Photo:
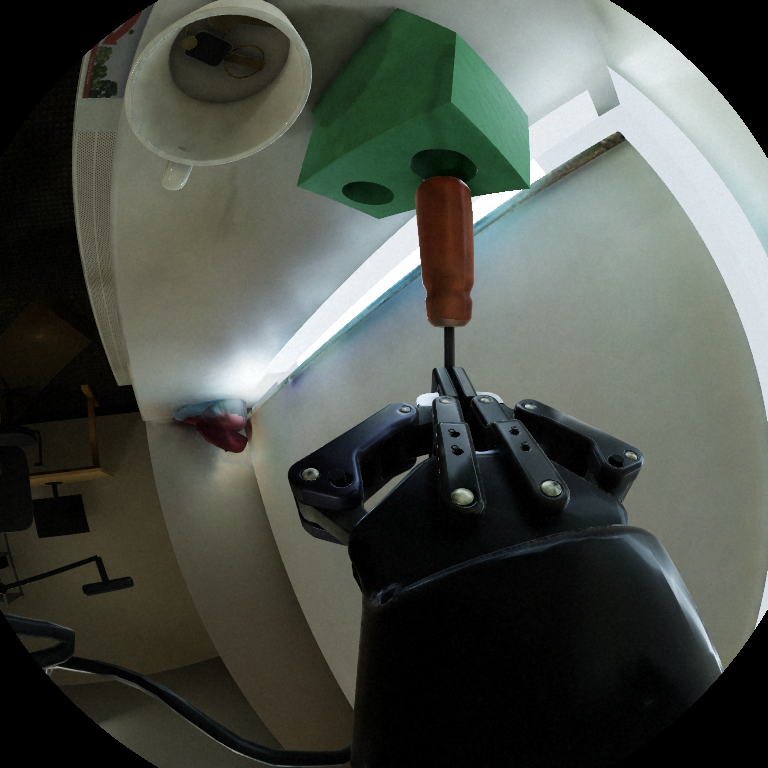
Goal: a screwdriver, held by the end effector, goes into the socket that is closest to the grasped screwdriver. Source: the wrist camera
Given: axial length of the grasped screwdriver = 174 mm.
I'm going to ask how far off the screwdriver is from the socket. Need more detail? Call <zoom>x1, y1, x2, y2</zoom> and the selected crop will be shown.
<zoom>300, 120, 570, 390</zoom>
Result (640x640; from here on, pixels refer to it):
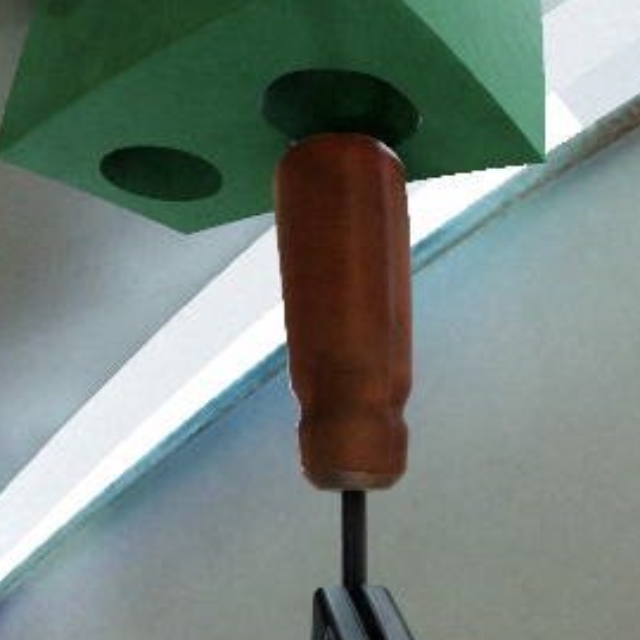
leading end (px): [337, 159]
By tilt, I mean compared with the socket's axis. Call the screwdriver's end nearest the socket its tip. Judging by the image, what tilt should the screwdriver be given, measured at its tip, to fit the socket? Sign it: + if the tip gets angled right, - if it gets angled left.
9°
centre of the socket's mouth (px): [339, 113]
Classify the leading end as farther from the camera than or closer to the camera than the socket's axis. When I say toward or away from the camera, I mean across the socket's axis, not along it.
farther
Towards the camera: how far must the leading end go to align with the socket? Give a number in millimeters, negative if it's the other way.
16.1
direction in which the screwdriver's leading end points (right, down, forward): [-0.01, -0.99, -0.11]
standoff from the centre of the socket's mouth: 4.2 mm
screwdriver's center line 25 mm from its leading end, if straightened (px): [327, 244]
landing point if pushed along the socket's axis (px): [339, 146]
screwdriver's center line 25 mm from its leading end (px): [344, 244]
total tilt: 9°
